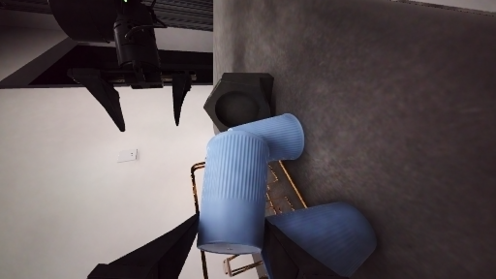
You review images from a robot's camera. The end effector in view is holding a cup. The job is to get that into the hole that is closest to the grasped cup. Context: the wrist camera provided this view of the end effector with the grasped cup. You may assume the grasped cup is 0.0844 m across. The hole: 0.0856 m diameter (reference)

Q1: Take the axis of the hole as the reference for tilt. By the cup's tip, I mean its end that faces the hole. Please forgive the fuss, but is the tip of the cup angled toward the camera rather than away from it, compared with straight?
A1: Yes
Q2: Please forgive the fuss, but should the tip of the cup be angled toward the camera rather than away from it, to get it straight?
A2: No
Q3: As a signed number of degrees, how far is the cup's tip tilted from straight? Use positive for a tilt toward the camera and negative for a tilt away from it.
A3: +2°
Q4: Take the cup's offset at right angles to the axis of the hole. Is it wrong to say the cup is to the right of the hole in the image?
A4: No
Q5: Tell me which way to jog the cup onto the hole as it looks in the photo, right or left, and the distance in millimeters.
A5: Left, 9.2 millimeters
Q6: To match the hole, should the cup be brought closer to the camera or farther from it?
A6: Farther
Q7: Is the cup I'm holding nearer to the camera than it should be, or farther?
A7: It's nearer than it should be.
